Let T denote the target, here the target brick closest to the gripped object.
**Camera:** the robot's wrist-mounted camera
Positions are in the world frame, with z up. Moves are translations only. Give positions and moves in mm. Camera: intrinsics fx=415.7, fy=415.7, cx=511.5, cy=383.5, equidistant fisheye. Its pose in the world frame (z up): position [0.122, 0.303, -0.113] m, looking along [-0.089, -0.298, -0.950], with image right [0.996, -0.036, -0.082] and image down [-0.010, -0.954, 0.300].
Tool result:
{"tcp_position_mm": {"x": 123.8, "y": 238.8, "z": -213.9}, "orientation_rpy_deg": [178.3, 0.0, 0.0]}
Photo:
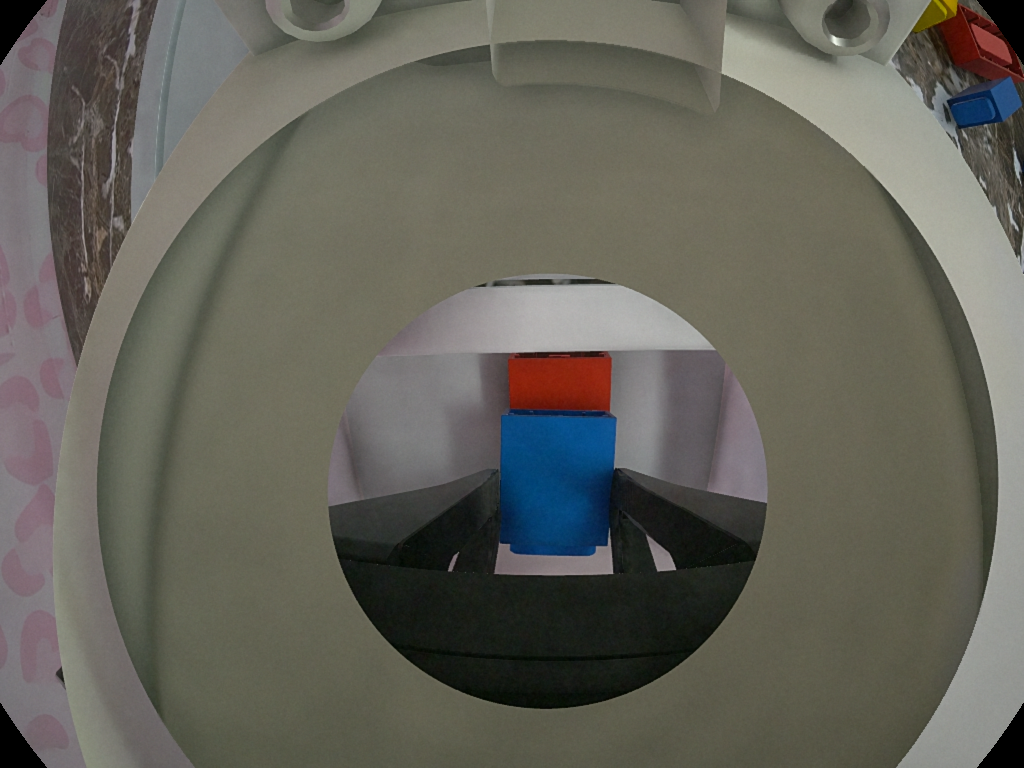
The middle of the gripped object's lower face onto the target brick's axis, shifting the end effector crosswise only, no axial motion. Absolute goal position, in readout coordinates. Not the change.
{"x": 125.3, "y": 253.9, "z": -213.9}

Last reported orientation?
[178.3, 0.0, 0.0]

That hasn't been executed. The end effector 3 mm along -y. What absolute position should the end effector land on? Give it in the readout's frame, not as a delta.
{"x": 123.8, "y": 235.8, "z": -213.9}
